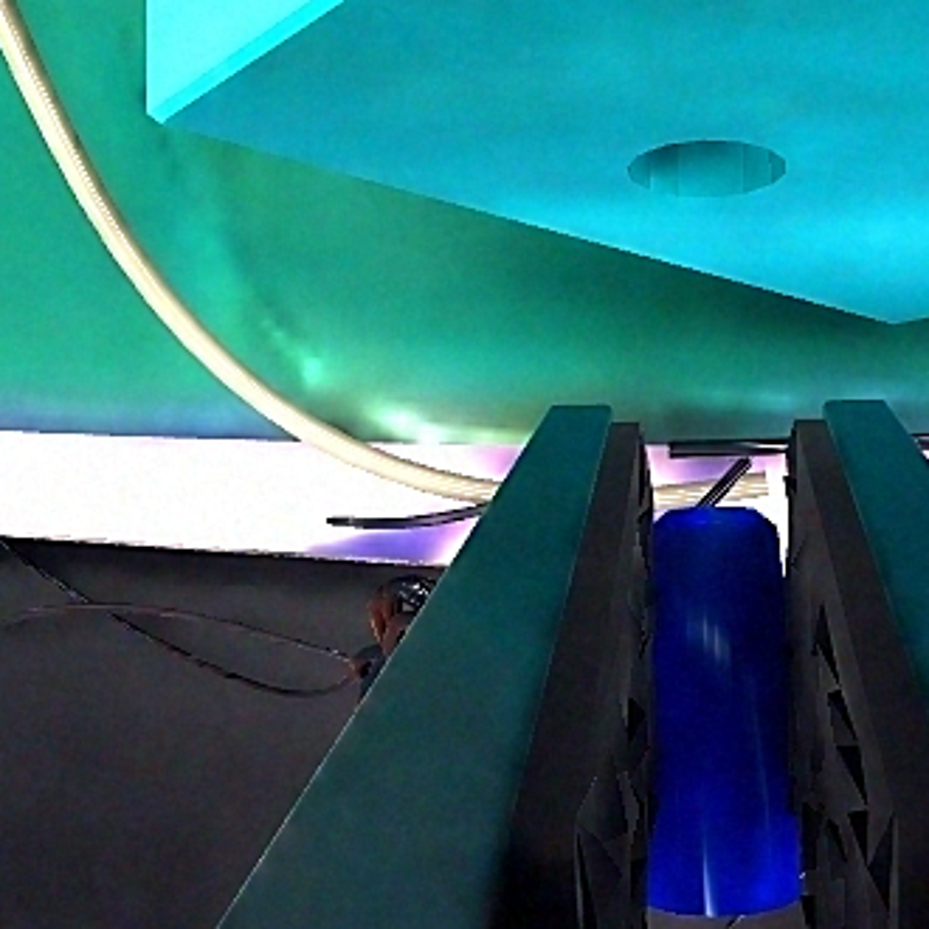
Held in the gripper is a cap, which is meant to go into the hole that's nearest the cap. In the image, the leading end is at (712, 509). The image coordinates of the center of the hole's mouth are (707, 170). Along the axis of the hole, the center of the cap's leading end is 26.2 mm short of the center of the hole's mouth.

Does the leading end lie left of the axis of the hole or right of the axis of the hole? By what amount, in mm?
Left, 0.1 mm

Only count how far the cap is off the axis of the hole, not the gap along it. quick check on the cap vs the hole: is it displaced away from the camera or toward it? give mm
toward the camera, 7.3 mm

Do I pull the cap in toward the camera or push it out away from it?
Push it out away from the camera, 7.3 mm.

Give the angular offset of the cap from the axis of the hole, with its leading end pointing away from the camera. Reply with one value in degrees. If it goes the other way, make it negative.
-1
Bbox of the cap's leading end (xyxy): [646, 505, 778, 512]
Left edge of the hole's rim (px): (626, 172)
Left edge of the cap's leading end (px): (645, 510)
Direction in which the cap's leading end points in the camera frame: [-0.02, -1.00, 0.02]
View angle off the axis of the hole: 70°
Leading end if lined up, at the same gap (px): (714, 515)
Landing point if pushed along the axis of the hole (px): (704, 133)
